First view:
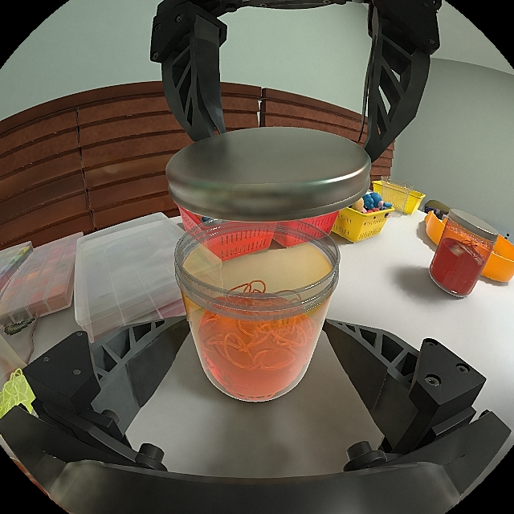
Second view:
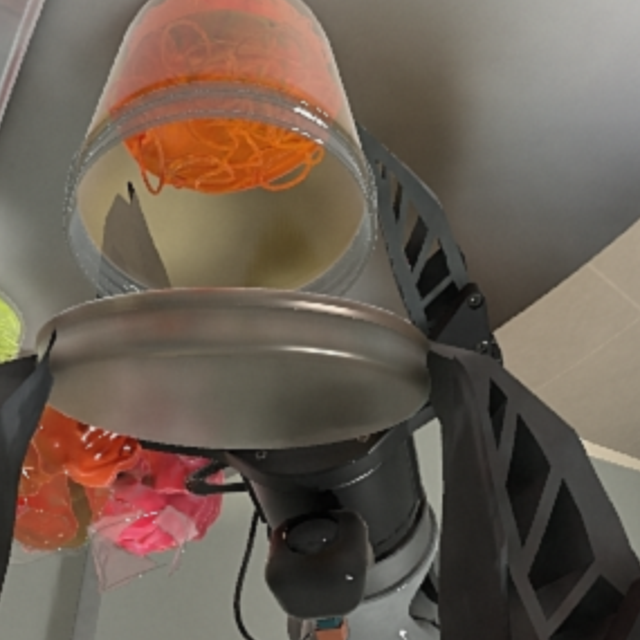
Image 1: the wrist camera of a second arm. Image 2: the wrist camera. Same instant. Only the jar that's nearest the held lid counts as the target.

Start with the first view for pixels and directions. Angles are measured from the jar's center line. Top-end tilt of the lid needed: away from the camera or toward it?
The top end needs tilting 13.3° away from the camera.
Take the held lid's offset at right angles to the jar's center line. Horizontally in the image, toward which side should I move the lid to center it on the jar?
The left.
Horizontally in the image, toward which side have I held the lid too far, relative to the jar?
The right.
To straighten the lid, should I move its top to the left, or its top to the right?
Top to the right
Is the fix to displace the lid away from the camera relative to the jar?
Yes
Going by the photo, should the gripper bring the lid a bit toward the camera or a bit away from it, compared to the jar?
A bit away from the camera, 2.2 mm.
